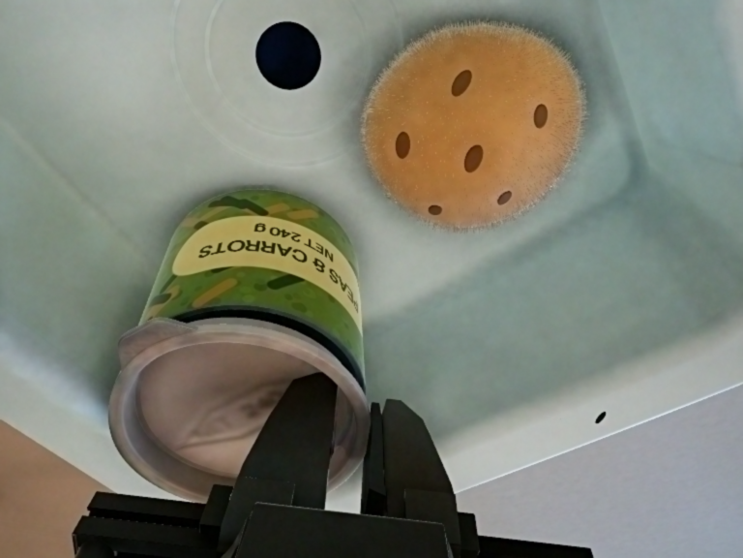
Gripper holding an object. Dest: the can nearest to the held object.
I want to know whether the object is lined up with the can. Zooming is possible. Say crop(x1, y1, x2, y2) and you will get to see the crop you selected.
crop(70, 178, 450, 558)
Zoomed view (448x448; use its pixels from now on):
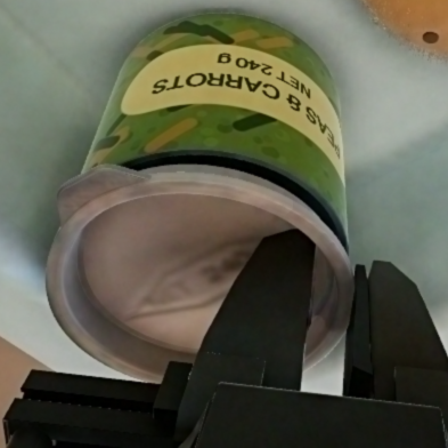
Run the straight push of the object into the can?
Yes. It's lined up and straight, so push it straight in.
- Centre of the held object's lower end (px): (208, 266)
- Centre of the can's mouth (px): (207, 258)
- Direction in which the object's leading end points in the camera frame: [-0.04, -0.58, 0.82]
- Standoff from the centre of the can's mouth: 2.5 mm
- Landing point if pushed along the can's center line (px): (209, 257)
